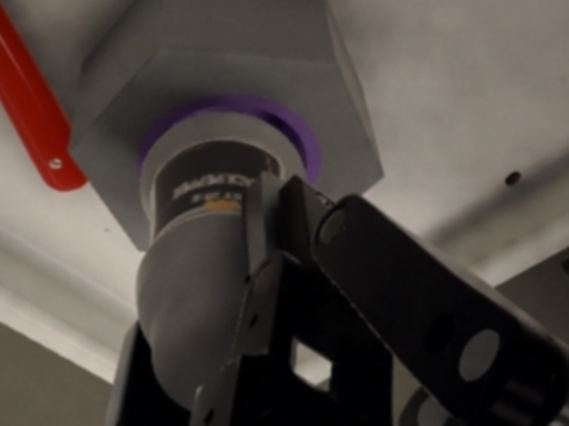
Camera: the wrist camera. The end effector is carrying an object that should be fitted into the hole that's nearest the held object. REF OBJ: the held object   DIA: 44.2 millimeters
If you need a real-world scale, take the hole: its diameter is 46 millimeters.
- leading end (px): [223, 184]
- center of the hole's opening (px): [228, 165]
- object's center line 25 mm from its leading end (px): [223, 237]
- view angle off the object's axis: 31°
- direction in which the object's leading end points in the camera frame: [0.00, -0.42, 0.91]
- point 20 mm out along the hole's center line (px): [231, 215]
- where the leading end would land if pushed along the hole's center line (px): [221, 136]

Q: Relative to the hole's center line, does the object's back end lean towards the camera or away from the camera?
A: towards

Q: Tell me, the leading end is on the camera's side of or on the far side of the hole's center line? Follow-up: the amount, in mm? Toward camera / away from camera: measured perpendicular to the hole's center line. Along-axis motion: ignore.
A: 11.8 mm to the camera's side
